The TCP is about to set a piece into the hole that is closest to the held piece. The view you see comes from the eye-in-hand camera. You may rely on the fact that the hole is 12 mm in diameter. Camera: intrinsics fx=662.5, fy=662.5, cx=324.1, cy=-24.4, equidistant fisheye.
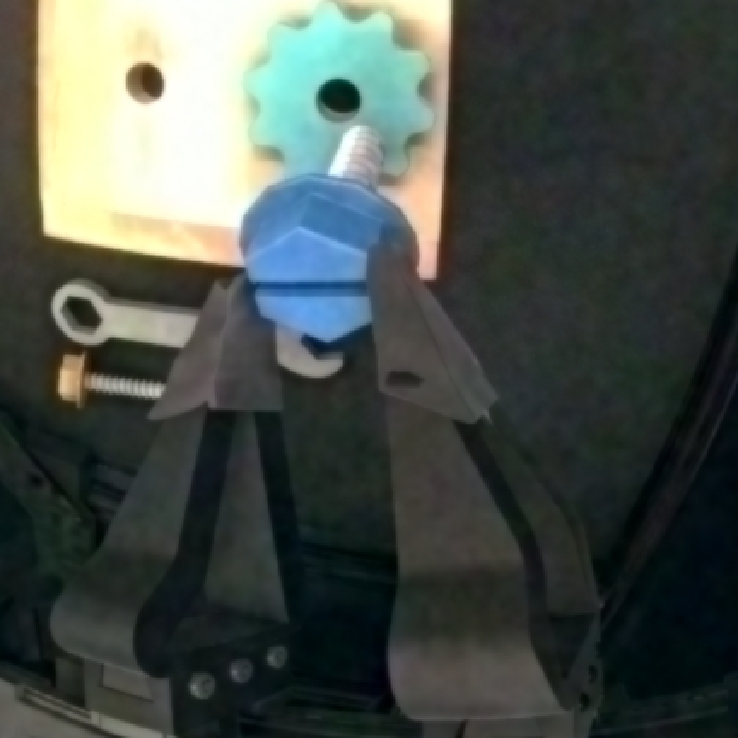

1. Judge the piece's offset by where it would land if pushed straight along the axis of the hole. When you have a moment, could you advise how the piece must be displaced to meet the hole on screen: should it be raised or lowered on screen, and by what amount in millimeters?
Raised, 9.5 mm

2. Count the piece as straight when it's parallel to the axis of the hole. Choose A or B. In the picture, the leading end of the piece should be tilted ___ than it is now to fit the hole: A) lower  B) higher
A

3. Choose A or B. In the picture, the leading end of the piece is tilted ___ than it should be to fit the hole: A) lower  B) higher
B

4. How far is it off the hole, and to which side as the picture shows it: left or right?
7.2 mm to the right

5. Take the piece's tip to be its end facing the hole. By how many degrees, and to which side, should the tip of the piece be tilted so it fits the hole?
5.1° to the left

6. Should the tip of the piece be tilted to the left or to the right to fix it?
The tip should be tilted to the left.
